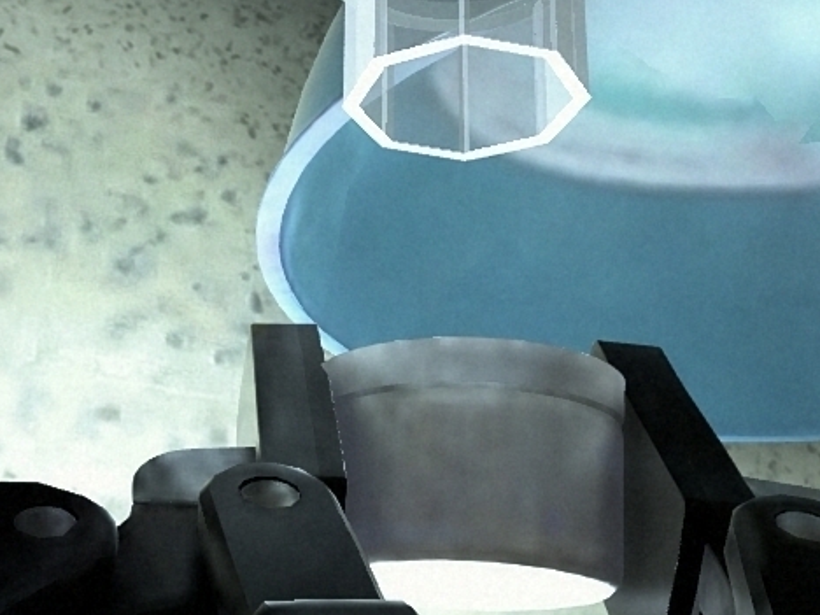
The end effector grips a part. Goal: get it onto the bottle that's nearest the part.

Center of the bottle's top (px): [464, 103]
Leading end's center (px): [465, 377]
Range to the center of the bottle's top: 17.7 cm
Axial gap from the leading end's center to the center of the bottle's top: 31.7 mm
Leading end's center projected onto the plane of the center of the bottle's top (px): [461, 113]
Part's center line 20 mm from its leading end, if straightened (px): [468, 565]
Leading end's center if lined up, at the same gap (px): [469, 369]

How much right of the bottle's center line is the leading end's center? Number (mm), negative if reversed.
-0.4

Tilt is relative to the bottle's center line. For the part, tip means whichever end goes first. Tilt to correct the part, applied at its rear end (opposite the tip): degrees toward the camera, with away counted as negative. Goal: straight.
7°

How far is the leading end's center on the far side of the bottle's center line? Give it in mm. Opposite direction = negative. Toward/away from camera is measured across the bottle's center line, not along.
2.2

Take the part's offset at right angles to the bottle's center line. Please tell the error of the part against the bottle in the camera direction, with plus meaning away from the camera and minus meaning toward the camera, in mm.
+2.2 mm

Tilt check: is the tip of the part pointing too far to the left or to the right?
right

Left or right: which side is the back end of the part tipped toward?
Left
